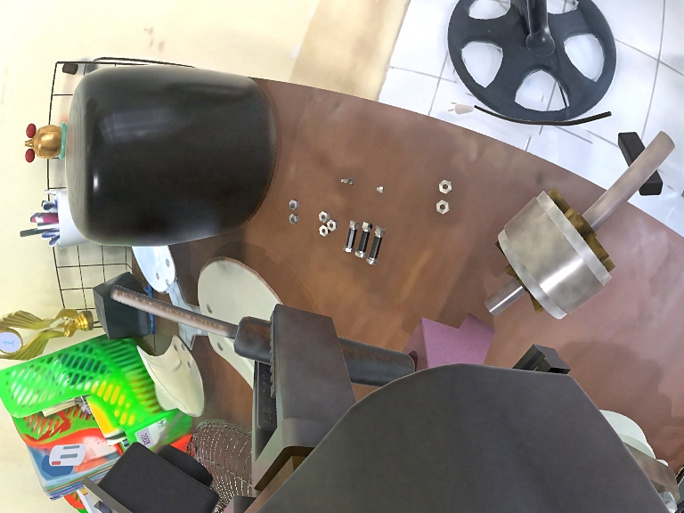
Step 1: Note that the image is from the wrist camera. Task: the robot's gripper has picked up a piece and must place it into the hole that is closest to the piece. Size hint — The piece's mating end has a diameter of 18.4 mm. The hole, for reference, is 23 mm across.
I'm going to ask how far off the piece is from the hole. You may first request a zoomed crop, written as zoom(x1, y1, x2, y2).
zoom(330, 340, 430, 440)
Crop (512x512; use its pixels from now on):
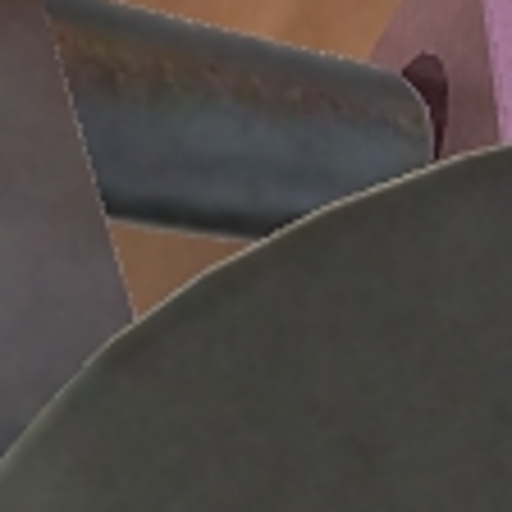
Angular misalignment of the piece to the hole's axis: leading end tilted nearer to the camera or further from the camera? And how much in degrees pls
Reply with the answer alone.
further, 16°
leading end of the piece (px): (389, 165)
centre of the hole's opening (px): (394, 165)
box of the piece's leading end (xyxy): [340, 80, 443, 250]
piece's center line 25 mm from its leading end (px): (150, 121)
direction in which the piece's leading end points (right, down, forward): [0.90, 0.31, 0.31]
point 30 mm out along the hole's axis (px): (94, 76)
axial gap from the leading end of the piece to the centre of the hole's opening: 1.9 mm
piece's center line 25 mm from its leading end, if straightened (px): (133, 89)
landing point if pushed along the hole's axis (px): (408, 170)
